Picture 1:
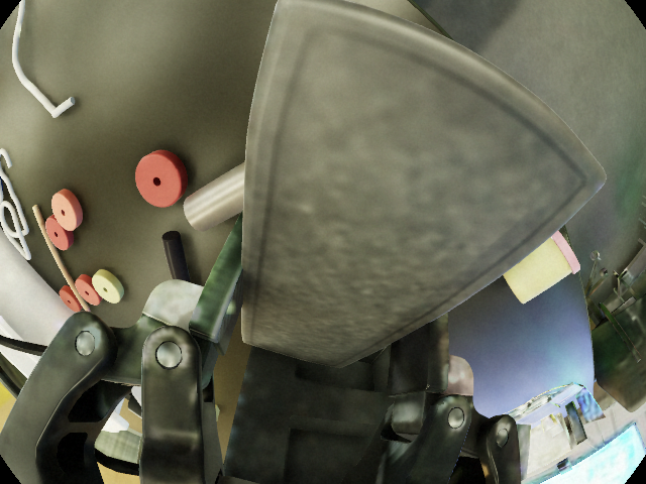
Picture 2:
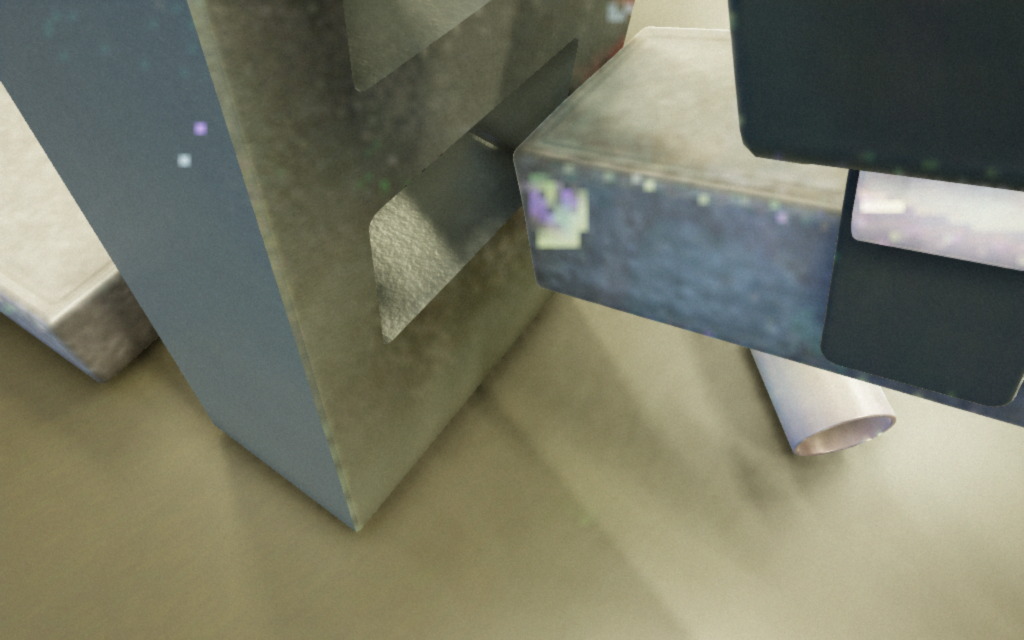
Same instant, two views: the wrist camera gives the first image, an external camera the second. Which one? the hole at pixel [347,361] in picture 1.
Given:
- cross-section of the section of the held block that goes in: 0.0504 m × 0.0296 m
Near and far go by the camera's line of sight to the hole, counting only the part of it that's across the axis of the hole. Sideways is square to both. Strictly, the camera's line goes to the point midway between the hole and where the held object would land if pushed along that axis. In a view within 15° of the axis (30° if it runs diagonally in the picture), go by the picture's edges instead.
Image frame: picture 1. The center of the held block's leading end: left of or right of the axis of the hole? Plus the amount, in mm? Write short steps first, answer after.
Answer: Leading end at [298, 330], hole at [347, 361]
Gap along the axis ≈ 5.4 mm
Pushed straight in, it lands at [295, 336]
Its miss has a component of 57.8 px left
Scale that way ≈ 1.96 px/mm
Offset = 57.8 / 1.96 = 29.5 mm
Answer: 29.5 mm left

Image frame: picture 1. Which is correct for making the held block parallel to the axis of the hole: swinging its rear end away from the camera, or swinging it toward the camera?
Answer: Away

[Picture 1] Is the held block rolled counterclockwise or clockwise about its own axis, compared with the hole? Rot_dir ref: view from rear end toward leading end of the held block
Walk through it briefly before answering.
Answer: Across its leading end, its midline runs from [250, 315] to [344, 342]
Matched to the hole, that would run from [249, 317] to [344, 340]
So it's rolled about 2° clockwise
Answer: Clockwise
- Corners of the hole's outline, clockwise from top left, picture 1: [300, 326], [387, 345], [394, 393], [294, 378]
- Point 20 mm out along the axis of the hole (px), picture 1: [364, 339]
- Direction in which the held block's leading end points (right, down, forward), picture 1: [-0.27, 0.57, 0.78]
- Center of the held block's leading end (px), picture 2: [588, 152]
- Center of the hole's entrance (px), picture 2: [481, 191]
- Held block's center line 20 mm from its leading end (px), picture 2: [687, 168]
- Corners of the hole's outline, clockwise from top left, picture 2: [367, 219], [580, 31], [553, 173], [383, 350]
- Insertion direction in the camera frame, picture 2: [-0.83, -0.51, 0.25]
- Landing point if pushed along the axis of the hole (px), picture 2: [564, 139]
